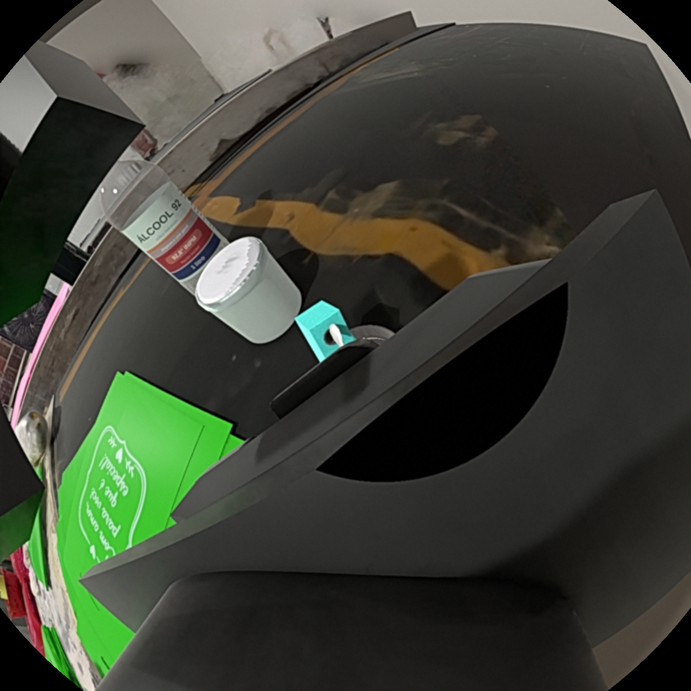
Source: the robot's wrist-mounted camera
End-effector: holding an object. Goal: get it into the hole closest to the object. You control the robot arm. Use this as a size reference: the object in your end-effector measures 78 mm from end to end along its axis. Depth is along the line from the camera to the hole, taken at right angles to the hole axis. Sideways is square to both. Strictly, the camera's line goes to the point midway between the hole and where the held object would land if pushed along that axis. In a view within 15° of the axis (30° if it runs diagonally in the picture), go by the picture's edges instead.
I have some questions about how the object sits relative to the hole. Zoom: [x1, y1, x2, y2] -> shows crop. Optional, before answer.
[280, 270, 380, 370]
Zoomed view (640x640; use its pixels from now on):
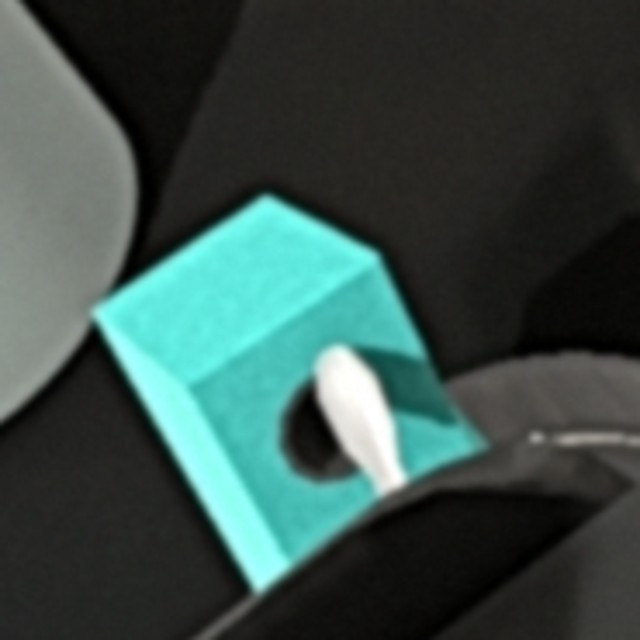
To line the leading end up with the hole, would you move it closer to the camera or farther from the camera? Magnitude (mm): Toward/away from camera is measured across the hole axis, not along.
Farther, 4.4 mm
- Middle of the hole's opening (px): (334, 425)
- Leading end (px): (332, 355)
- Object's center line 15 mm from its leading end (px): (380, 461)
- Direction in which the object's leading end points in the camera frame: [-0.29, -0.60, 0.74]
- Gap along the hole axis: 0.5 mm
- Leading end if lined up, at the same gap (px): (336, 427)
